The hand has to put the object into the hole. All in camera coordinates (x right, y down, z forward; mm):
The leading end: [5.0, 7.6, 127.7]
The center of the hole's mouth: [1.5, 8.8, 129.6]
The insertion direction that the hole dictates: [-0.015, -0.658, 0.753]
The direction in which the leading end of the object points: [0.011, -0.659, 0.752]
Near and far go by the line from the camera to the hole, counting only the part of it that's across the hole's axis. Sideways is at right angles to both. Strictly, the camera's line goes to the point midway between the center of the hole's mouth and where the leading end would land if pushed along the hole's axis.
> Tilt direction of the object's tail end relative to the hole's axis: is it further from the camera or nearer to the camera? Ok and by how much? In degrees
0.0°
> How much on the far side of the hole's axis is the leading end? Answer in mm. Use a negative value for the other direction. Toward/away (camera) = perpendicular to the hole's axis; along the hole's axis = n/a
-2.0
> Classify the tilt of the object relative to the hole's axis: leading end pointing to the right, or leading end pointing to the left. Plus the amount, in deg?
right, 1.5°
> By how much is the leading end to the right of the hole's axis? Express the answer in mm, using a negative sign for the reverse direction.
+3.6
